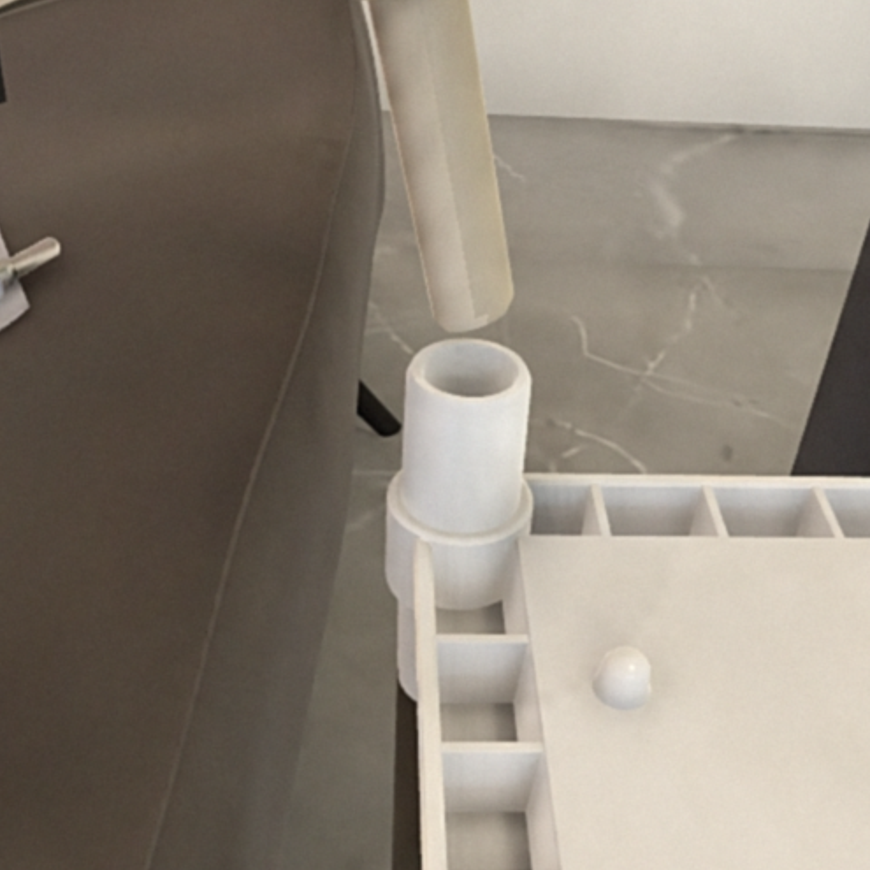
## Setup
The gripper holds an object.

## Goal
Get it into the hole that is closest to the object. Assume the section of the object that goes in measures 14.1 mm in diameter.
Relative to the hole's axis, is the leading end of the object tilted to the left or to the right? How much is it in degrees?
right, 16 degrees
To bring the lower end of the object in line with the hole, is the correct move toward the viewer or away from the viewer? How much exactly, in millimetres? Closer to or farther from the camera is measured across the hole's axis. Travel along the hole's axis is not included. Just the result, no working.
away, 0.4 mm
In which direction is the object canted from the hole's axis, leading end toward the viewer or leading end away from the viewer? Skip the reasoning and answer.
toward
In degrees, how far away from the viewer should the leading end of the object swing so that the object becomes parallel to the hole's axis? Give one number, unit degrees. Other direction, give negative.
10
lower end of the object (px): [474, 320]
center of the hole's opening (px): [469, 369]
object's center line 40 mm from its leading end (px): [416, 46]
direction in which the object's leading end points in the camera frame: [0.22, 0.84, 0.49]
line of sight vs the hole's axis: 57 degrees
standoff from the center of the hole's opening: 9.2 mm
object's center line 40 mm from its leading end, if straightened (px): [494, 52]
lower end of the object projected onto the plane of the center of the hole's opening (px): [470, 370]
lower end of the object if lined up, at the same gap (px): [473, 318]
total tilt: 19 degrees
